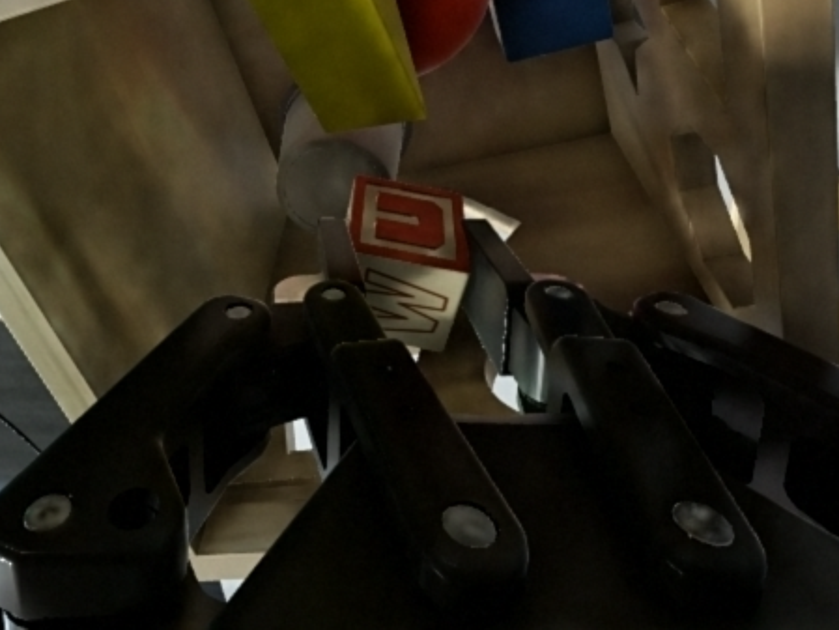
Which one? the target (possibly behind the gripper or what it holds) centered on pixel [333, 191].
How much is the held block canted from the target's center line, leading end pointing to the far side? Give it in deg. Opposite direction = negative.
-5
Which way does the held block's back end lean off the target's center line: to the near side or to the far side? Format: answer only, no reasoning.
Far side
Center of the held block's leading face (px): (398, 222)
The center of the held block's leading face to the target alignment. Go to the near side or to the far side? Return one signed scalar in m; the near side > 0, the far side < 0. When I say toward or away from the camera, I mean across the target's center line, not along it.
-0.0023
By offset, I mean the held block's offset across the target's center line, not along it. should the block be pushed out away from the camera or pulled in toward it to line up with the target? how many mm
pushed out away from the camera, 2.3 mm
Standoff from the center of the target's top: 0.0156 m
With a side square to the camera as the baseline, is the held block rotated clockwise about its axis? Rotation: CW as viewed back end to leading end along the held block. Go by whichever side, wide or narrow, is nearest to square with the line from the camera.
Yes
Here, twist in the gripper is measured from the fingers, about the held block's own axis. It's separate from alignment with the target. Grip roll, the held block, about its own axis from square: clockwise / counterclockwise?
Clockwise
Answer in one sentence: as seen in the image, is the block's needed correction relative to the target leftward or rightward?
Its needed correction is leftward.
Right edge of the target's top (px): (393, 197)
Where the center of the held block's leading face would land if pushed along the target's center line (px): (398, 192)
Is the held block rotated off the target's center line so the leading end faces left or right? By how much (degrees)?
0°
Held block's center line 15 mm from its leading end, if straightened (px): (398, 256)
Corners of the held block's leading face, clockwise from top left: (355, 172), (463, 191), (438, 269), (339, 250)
